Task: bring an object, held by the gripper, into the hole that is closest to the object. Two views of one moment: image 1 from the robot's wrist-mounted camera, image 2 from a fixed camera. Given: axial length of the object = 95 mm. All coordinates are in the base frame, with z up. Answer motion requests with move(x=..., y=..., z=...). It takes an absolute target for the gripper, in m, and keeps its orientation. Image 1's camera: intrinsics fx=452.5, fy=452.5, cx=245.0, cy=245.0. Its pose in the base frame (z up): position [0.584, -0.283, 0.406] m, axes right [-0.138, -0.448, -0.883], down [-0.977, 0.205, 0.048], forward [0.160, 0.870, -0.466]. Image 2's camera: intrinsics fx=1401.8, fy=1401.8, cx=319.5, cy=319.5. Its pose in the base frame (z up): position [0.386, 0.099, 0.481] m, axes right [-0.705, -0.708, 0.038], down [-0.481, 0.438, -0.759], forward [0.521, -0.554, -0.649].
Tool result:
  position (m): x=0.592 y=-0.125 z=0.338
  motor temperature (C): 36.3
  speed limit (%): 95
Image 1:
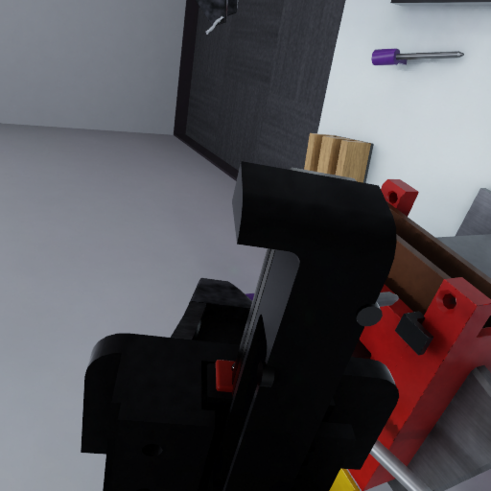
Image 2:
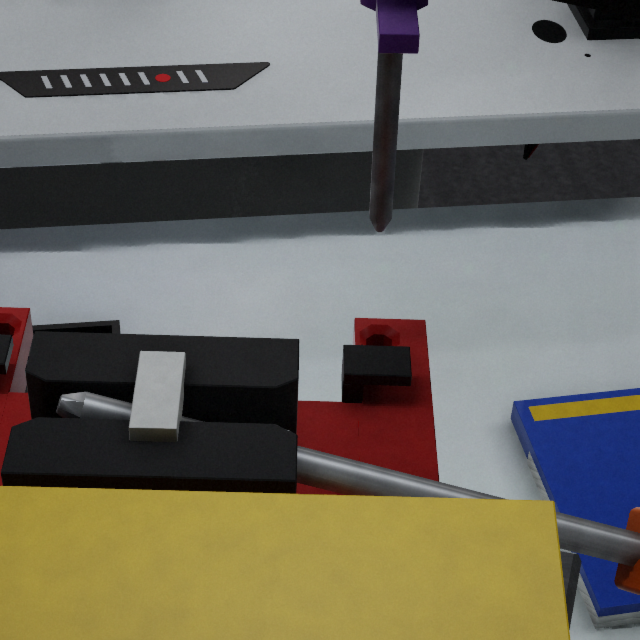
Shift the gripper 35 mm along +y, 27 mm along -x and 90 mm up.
move(x=0.565, y=-0.090, z=0.428)
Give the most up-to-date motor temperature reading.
36.3 C
